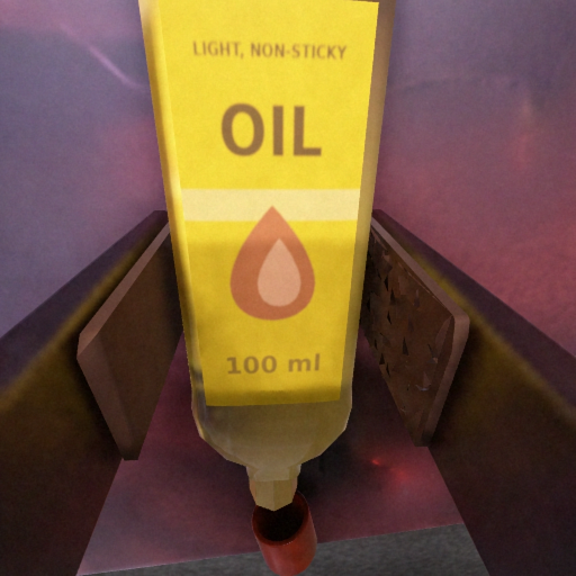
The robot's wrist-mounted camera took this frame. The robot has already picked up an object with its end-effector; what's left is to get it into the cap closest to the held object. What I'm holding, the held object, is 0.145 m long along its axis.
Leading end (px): [273, 486]
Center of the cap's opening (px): [279, 513]
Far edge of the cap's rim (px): [272, 491]
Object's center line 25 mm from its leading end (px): [272, 432]
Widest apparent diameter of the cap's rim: 54 px
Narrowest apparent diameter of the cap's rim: 46 px
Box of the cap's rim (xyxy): [255, 489, 304, 541]
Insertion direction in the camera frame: [0.19, 0.89, 0.41]
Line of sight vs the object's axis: 34.7°
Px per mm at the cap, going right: 3.0
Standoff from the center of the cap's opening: 12.1 mm
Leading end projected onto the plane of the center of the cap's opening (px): [280, 509]

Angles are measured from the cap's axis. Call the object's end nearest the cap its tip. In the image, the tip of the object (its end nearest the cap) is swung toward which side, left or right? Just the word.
left

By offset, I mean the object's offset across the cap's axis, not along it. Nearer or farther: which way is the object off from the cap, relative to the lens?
Farther

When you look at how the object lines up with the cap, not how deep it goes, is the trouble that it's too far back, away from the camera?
Yes
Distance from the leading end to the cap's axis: 1.6 mm
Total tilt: 11.7°
